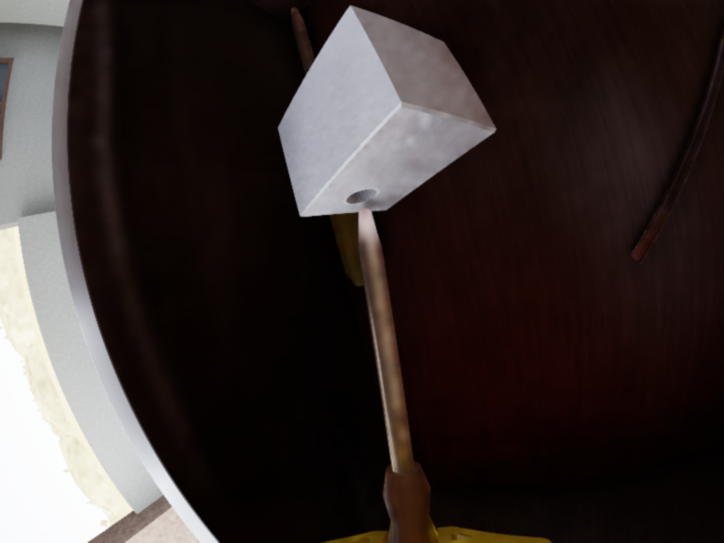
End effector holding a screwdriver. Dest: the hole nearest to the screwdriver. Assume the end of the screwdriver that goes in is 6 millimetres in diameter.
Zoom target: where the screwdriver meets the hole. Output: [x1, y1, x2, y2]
[320, 150, 470, 300]
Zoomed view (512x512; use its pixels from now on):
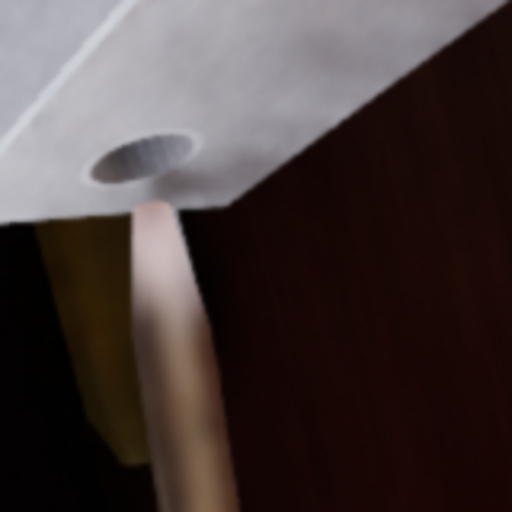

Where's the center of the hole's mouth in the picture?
[142, 159]

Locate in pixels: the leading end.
[151, 208]

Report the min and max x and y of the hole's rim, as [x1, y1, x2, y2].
[90, 133, 193, 183]

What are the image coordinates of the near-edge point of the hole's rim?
[135, 140]

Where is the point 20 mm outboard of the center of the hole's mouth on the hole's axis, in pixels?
[225, 416]

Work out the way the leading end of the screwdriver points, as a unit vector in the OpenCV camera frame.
[-0.15, -0.98, 0.15]

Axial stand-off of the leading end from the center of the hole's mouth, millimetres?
1.7 mm

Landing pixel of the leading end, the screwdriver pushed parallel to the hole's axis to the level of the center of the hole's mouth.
[145, 188]

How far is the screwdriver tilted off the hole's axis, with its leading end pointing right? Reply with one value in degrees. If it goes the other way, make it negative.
8

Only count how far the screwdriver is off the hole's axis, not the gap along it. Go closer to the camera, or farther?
Closer.
